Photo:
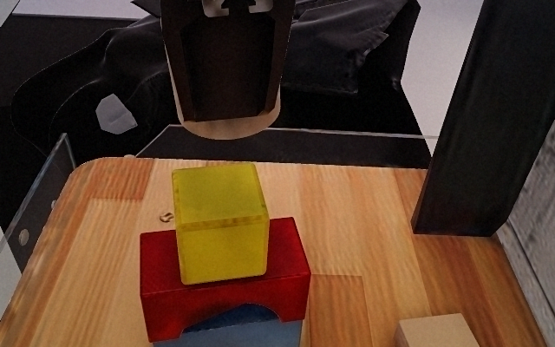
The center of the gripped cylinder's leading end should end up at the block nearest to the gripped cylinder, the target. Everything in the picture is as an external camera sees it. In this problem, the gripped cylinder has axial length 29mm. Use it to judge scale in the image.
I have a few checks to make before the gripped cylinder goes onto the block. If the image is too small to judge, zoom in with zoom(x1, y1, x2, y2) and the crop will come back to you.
zoom(80, 20, 360, 300)
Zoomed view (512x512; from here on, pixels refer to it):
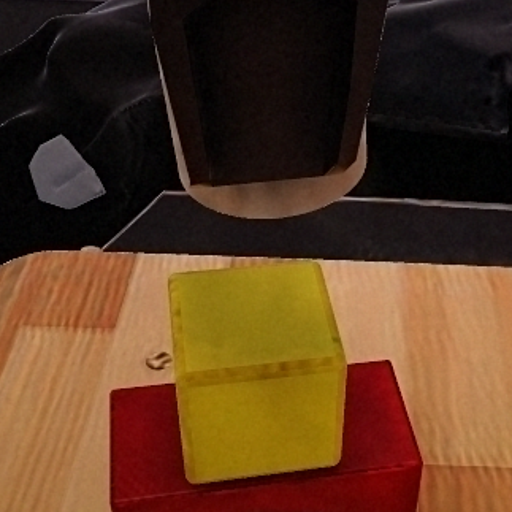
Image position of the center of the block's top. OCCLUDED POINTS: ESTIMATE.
(253, 311)
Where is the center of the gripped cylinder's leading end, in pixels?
(273, 165)
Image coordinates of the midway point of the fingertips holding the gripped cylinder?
(255, 107)
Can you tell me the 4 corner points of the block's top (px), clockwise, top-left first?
(166, 270), (318, 254), (348, 357), (177, 379)
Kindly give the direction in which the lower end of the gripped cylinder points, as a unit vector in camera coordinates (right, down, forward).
[0.03, 0.76, 0.65]
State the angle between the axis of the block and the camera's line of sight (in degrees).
48.0°
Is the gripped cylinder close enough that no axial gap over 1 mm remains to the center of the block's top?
no
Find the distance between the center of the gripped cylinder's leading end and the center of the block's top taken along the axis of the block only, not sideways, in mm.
32.2 mm
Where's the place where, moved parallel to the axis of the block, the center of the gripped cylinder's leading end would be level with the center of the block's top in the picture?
(277, 317)
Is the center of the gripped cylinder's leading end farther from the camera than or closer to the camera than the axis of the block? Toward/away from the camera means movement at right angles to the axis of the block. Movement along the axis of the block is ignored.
closer
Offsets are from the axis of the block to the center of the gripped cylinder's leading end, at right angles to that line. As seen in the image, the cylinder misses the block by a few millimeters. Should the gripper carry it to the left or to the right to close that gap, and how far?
To the left, 4.2 mm
